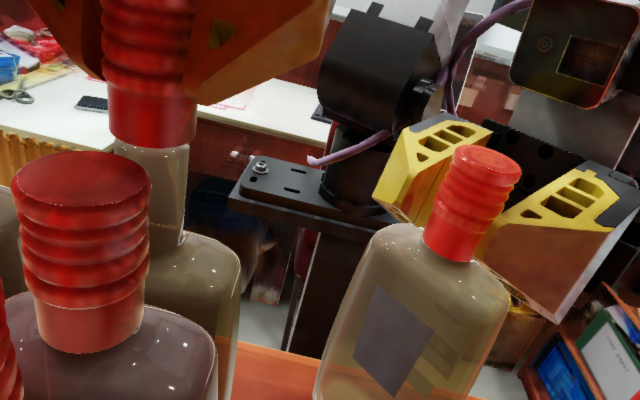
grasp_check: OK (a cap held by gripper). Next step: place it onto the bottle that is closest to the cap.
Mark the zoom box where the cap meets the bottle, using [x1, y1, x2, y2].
[30, 0, 250, 220]
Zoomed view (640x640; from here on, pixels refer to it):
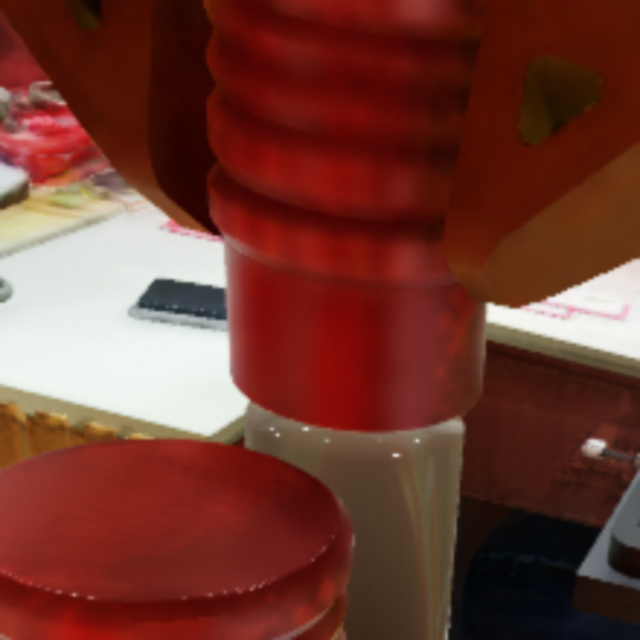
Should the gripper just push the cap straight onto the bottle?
Yes. It's lined up and straight, so slide it straight on.
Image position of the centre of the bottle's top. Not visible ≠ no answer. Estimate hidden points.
(357, 418)
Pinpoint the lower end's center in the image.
(360, 382)
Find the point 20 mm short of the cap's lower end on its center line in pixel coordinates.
(363, 155)
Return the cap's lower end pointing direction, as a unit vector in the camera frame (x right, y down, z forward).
[-0.22, 0.83, 0.52]
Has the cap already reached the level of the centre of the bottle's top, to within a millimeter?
no
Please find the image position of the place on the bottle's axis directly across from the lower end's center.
(359, 381)
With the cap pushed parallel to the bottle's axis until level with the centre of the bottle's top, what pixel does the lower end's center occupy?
(359, 419)
